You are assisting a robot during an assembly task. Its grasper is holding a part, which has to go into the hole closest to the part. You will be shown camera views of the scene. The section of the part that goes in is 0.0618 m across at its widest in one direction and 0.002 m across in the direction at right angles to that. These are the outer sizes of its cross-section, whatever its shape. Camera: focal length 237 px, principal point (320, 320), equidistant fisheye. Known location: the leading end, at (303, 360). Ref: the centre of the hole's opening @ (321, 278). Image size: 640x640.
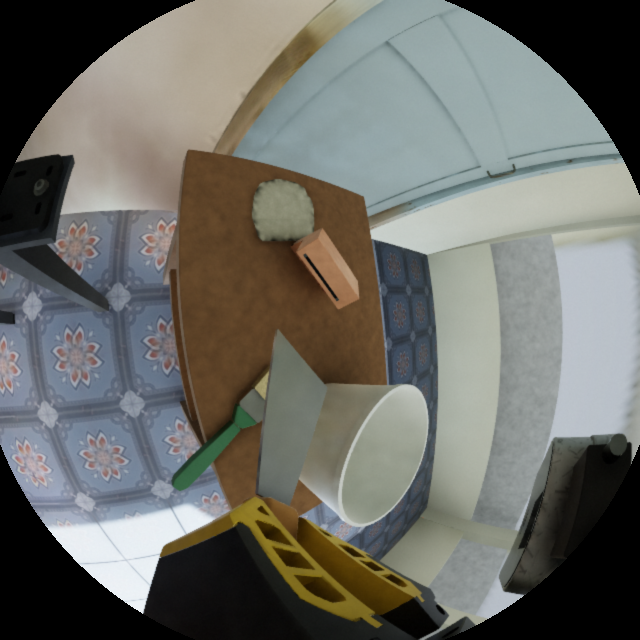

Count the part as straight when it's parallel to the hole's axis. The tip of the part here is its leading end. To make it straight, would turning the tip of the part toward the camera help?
Yes
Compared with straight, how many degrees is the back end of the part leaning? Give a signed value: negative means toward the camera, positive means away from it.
-6°
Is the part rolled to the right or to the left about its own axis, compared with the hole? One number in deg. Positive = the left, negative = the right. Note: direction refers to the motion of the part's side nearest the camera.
0
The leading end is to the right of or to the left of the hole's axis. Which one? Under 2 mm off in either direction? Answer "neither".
neither
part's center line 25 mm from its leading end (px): (298, 385)
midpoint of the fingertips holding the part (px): (270, 514)
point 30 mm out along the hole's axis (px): (319, 289)
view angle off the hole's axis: 25°
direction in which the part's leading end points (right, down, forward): [0.08, -0.49, 0.87]
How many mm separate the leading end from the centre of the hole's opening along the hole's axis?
Hard to tell at this size: probably 112 to 141 mm. A closer look would help.
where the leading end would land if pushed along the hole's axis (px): (321, 278)
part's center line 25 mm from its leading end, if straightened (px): (297, 388)
